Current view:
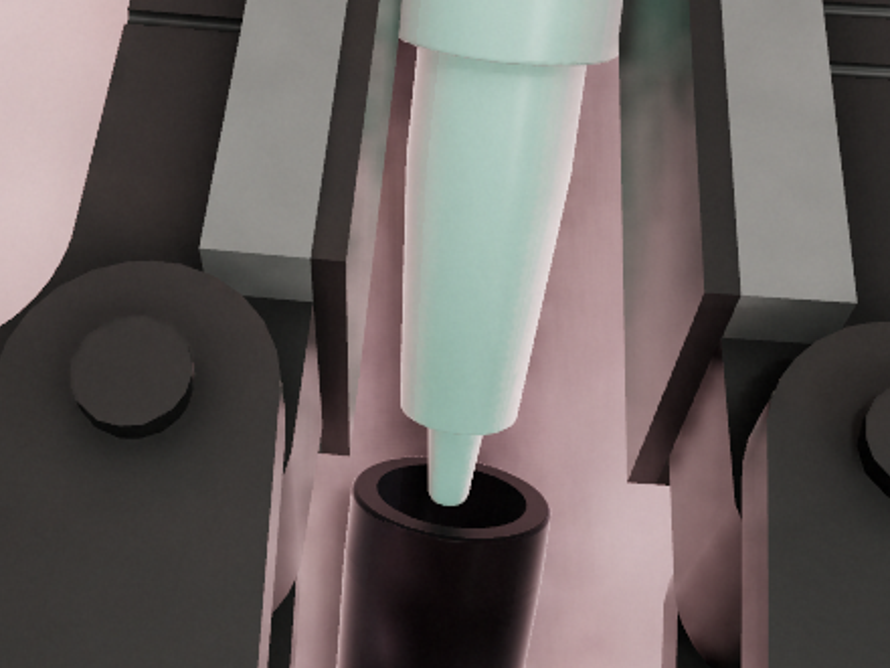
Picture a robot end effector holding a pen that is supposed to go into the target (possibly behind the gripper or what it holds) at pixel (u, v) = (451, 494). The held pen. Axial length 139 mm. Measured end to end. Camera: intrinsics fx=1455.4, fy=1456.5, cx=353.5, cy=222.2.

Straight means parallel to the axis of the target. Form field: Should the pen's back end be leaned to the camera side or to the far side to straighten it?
The back end should be leaned 5° to the far side.
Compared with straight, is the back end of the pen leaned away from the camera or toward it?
Toward the camera
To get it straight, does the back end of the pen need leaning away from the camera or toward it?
Away from the camera
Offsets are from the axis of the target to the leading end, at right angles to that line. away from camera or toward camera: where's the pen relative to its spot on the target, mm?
toward camera, 3 mm
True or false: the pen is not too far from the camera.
True
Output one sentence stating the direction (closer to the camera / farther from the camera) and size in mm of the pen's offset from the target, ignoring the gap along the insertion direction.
The pen is 3 mm closer to the camera.
